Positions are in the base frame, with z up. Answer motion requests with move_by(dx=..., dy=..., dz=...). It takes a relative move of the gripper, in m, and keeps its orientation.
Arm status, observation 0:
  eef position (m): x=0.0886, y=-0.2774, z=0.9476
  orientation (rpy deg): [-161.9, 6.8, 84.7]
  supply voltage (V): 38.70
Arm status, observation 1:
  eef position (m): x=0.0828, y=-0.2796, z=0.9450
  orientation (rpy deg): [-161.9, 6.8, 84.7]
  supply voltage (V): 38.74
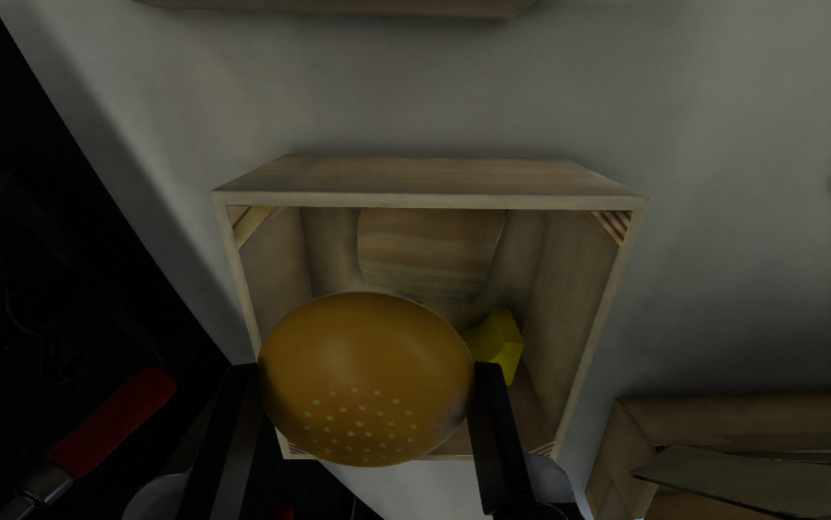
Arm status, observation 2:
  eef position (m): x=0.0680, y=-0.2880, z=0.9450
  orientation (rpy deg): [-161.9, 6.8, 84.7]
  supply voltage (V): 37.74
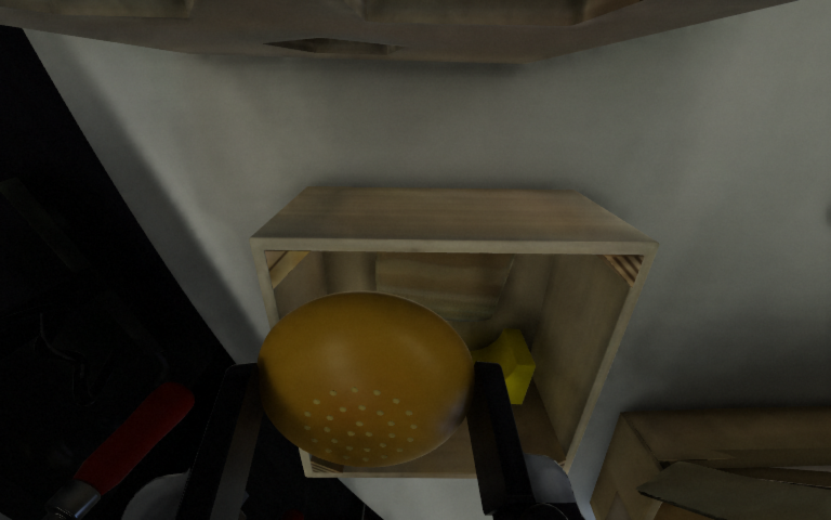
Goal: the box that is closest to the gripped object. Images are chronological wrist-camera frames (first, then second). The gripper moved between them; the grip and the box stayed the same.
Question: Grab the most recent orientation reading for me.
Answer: [-161.9, 6.8, 84.7]
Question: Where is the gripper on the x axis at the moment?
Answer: 0.0680
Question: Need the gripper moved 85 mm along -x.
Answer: move_by(dx=-0.0850, dy=0.0000, dz=0.0000)
